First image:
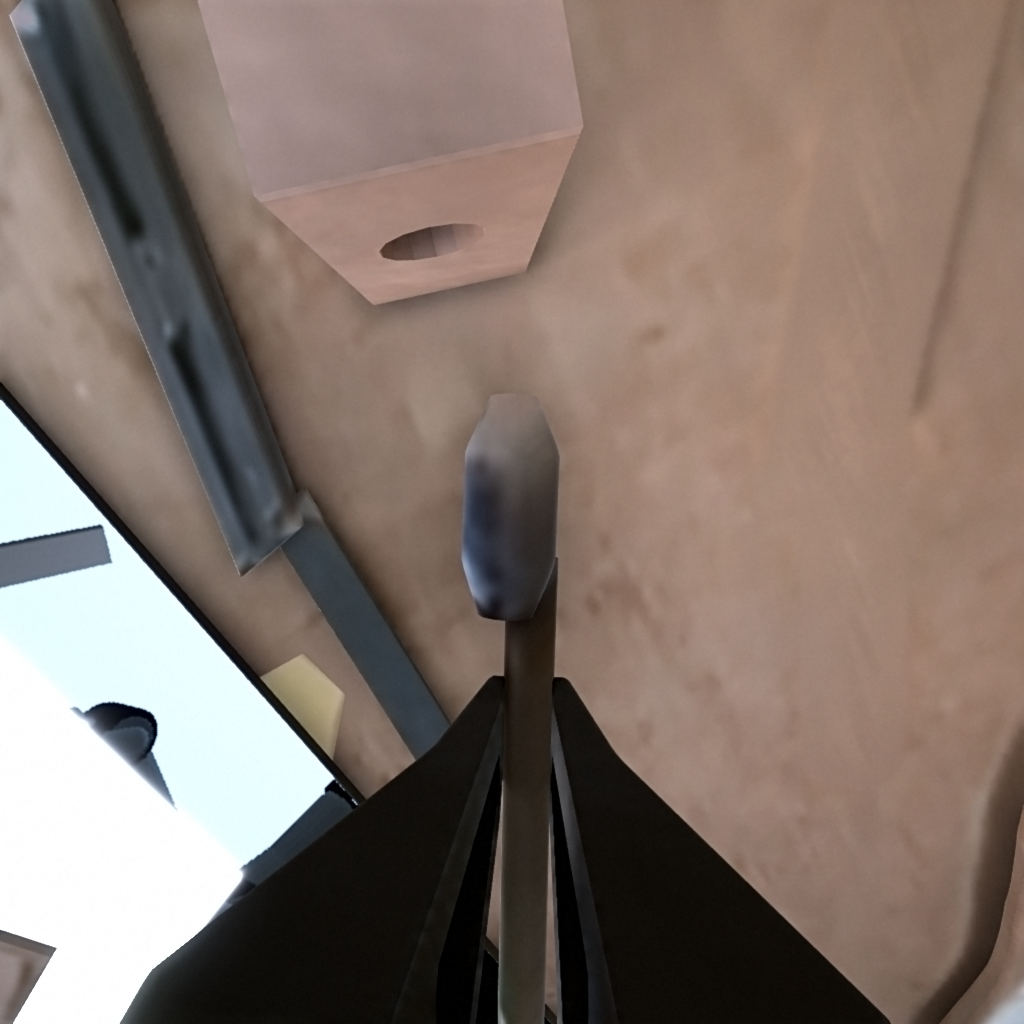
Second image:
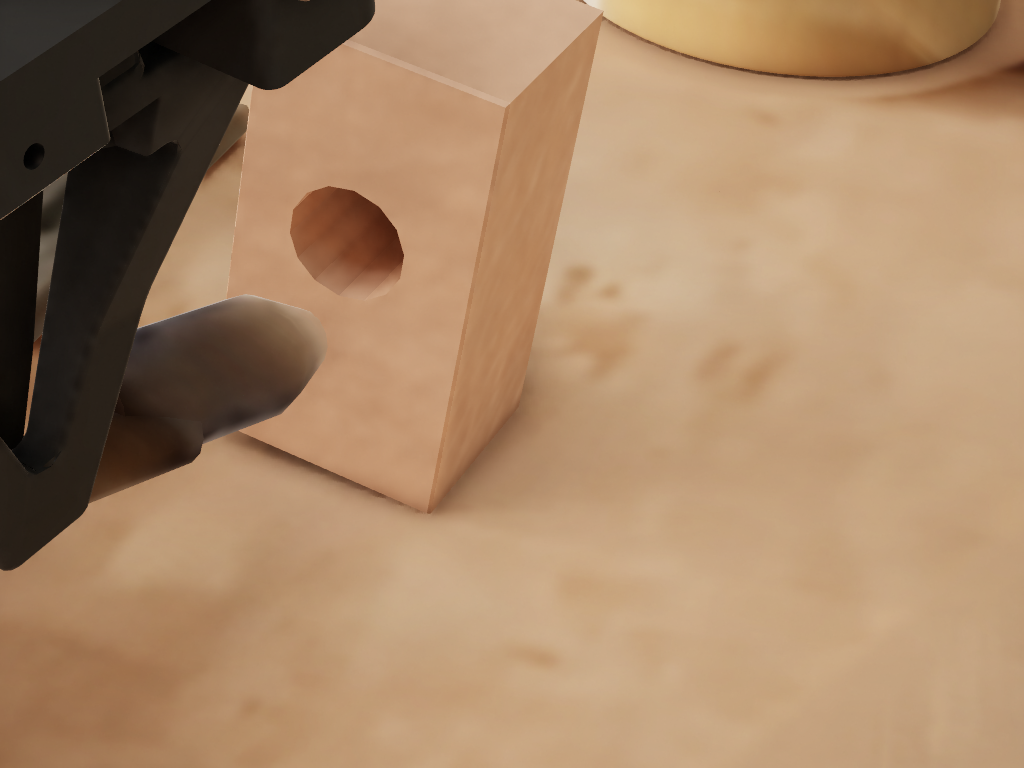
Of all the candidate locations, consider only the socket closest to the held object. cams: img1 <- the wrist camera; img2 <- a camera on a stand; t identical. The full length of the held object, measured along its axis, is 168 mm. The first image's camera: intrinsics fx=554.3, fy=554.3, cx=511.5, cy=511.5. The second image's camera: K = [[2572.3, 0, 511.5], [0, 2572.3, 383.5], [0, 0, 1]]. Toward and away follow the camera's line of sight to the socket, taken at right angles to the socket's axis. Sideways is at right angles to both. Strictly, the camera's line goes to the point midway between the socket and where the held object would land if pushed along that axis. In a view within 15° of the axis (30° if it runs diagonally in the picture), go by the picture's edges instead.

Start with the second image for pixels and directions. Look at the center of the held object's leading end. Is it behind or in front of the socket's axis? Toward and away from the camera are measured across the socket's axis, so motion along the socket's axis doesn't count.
in front
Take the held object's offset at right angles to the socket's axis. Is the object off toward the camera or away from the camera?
toward the camera
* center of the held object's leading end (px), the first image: (514, 397)
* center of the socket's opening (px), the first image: (433, 243)
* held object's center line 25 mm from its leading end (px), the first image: (510, 529)
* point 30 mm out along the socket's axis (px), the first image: (470, 406)
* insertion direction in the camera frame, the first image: [-0.21, -0.95, -0.21]
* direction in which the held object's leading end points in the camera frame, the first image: [0.03, -1.00, -0.04]
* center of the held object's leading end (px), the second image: (304, 338)
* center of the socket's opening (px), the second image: (346, 244)
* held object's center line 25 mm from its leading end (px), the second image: (184, 383)
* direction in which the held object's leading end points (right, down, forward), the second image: [0.59, -0.26, 0.76]
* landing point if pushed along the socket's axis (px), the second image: (398, 243)
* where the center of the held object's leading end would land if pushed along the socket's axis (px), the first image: (478, 227)
